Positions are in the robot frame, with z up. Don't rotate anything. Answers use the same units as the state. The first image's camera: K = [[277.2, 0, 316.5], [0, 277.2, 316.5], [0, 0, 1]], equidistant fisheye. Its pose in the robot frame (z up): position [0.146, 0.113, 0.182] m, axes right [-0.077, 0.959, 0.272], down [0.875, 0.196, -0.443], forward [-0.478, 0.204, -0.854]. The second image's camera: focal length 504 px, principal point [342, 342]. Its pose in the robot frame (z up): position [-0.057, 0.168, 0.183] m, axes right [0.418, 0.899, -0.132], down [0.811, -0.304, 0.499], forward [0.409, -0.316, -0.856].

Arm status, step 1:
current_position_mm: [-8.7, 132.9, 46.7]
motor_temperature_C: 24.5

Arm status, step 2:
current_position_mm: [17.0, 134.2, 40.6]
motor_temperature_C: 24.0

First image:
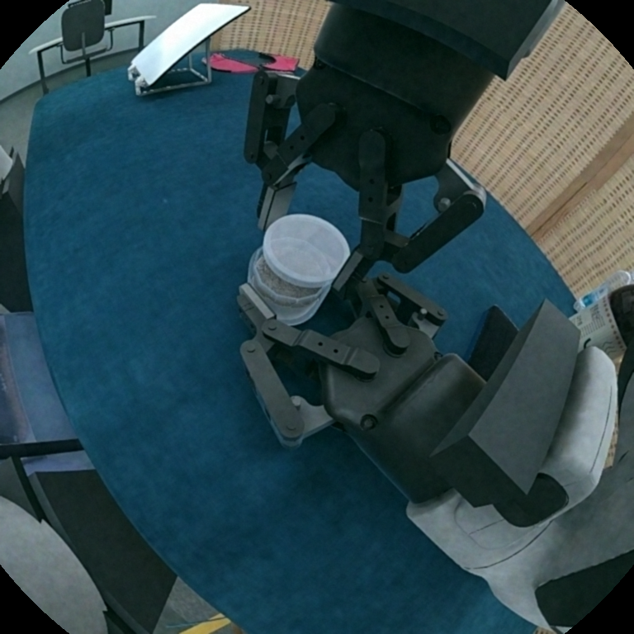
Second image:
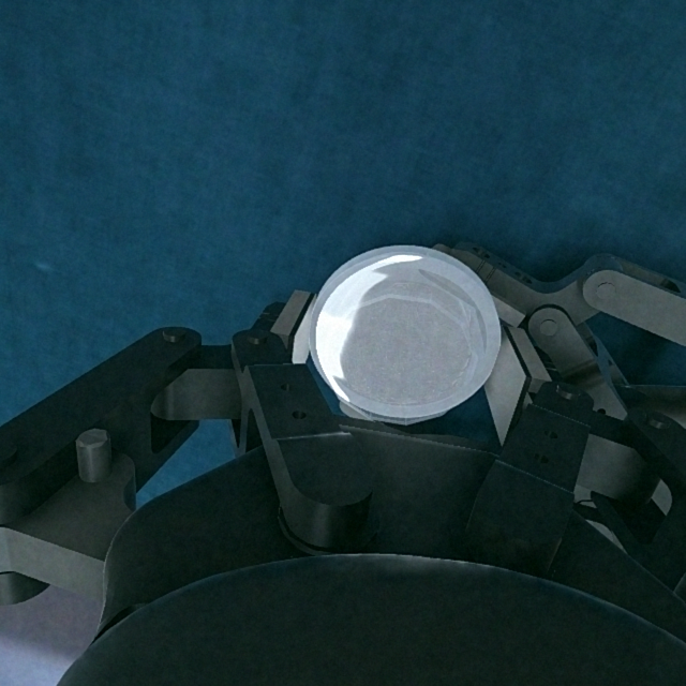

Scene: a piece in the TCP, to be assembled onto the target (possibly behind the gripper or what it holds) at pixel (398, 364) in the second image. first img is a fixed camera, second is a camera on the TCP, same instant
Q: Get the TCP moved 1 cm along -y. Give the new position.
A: [17.0, 124.2, 40.6]
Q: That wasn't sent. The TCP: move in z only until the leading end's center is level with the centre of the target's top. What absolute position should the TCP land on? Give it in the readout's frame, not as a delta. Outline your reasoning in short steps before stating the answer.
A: Now at [17.0, 134.2, 40.6]
Move by [0.0, 0.0, -3.8]
x: 17.0 + 0.0 = 17.0
y: 134.2 + 0.0 = 134.2
z: 40.6 - 3.8 = 36.8
So: [17.0, 134.2, 36.8]
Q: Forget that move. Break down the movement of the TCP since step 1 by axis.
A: [25.7, 1.3, -6.1]
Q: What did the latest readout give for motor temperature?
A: 24.0 C
